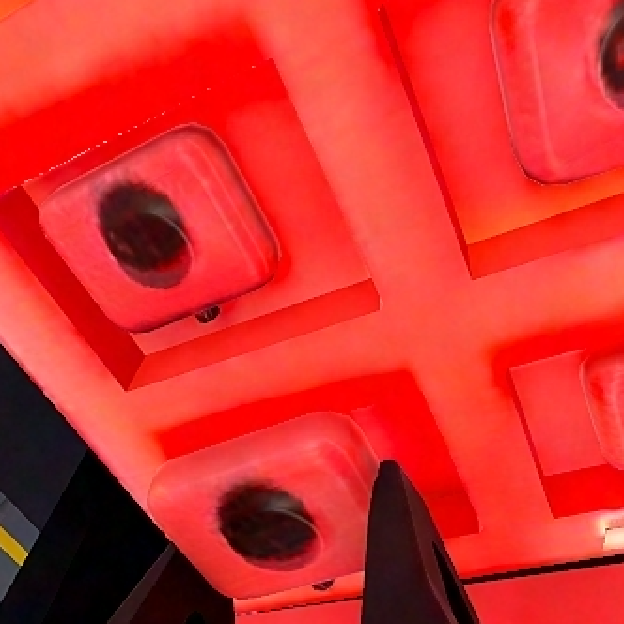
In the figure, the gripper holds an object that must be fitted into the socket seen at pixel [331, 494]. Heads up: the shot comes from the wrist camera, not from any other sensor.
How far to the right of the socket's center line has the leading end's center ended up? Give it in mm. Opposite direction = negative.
-10.5

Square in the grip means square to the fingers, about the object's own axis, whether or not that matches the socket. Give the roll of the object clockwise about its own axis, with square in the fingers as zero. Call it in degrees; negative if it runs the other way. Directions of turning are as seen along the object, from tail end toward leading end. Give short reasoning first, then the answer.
Across its leading end, its midline runs from (190,523) to (384,465)
Square in the fingers, that would run from (193,526) to (381,461)
So it's rolled about 3° clockwise
=> 3

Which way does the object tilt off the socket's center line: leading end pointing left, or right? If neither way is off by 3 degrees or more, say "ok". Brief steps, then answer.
Leading end at (282,496)
10 mm back along its center line: (276,540)
If it were straight, that would be at (274,541)
The difference has a component of 2.4 px right
At about 5.72 px/mm, that's 2.4 / 5.72 = 0.4 mm
Its tail end leans asin(0.4 / 10) = 2° that way, so its leading end points left
=> ok

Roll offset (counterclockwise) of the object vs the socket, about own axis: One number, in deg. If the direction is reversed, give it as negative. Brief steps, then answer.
Across its leading end, its midline runs from (190,523) to (384,465)
Matched to the socket, that would run from (189,522) to (385,467)
So it's rolled about 1° counterclockwise
=> 1

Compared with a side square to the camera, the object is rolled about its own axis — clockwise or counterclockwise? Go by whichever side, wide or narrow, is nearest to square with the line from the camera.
Counterclockwise

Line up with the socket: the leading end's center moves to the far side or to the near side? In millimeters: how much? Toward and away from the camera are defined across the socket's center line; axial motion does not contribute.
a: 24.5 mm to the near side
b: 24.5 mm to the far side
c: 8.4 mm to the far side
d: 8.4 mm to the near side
b

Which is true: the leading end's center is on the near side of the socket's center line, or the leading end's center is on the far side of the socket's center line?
Near side
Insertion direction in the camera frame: [0.10, -0.56, 0.82]

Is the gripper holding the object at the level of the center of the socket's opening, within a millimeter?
No
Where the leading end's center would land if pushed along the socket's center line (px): (296,415)
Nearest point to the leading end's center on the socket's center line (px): (324,578)
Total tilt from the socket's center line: 4 degrees
